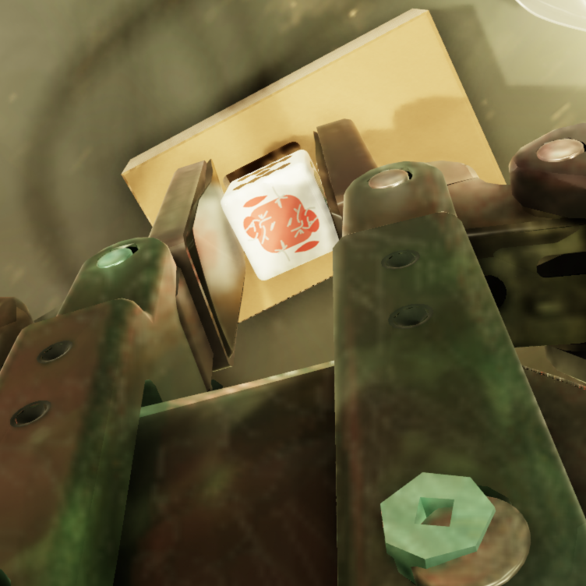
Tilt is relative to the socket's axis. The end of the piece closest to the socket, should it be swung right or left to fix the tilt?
It should be swung left.
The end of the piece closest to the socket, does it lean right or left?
It leans right.
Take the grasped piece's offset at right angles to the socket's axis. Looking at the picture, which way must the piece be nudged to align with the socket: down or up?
Down
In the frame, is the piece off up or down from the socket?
up
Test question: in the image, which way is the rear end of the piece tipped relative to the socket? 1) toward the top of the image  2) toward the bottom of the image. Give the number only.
1
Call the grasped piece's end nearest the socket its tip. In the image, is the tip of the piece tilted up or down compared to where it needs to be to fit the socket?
down
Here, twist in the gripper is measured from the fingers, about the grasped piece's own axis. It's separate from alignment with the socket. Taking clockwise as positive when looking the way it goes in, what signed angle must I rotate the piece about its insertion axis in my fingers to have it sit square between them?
10°
